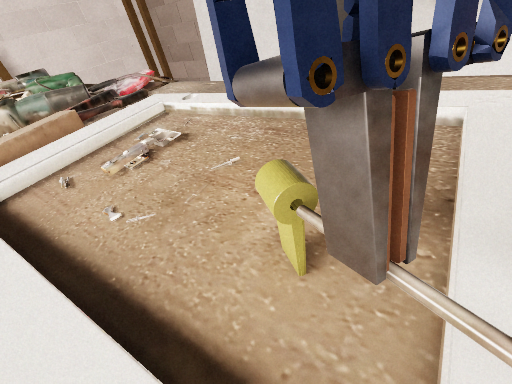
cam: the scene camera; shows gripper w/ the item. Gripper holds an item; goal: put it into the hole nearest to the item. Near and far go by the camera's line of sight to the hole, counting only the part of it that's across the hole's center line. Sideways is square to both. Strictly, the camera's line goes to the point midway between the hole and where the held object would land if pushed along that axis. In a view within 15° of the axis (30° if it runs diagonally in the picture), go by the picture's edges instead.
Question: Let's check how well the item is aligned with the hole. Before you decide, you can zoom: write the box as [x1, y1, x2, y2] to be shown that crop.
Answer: [240, 150, 340, 250]
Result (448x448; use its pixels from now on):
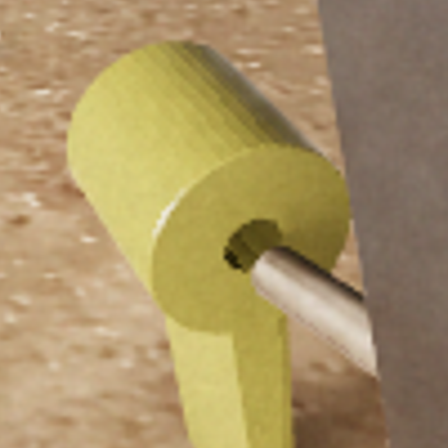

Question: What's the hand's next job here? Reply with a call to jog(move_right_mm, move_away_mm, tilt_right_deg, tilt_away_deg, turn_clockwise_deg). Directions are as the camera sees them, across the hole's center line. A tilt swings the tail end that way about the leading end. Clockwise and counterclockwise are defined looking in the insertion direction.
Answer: jog(0.1, 4.8, -13, 0, 0)
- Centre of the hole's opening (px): (253, 245)
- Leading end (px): (271, 268)
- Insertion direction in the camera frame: [-0.33, -0.51, 0.79]
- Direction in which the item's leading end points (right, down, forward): [-0.49, -0.37, 0.79]
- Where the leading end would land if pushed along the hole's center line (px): (233, 221)
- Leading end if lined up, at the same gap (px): (291, 292)
